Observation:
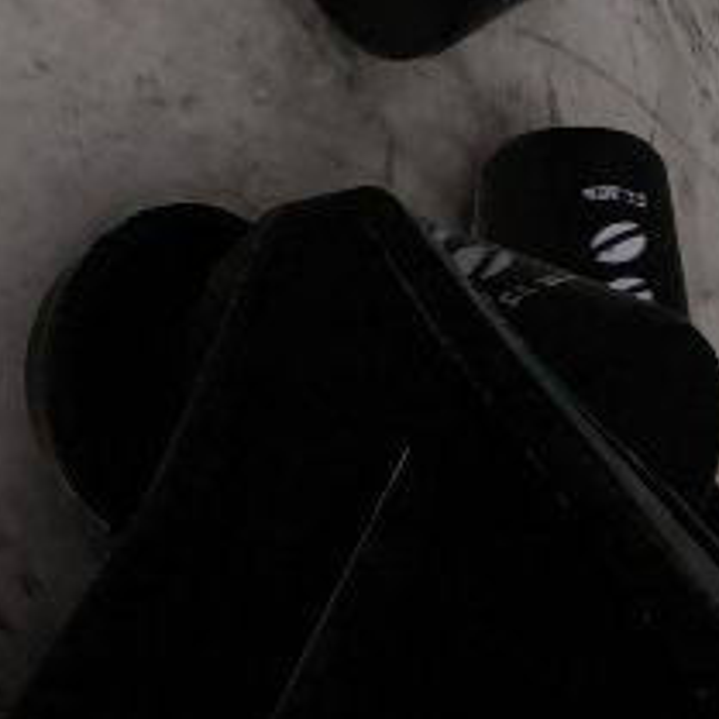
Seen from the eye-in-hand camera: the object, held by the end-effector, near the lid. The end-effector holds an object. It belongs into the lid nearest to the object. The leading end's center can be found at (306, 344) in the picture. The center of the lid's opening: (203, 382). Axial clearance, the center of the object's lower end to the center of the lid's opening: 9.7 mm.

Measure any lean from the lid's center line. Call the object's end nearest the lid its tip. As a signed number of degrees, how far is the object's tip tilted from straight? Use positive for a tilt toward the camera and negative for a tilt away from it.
-3.7°
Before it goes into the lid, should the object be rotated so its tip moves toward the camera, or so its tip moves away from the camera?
It should be rotated so its tip moves toward the camera.
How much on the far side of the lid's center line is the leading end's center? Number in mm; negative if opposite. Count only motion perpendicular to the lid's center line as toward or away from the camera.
5
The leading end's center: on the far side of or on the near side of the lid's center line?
far side
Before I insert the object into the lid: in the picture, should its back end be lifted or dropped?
Lifted
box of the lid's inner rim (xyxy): [71, 223, 316, 537]
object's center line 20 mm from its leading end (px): (453, 400)
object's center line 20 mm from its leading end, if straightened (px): (468, 345)
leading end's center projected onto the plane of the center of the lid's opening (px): (239, 342)
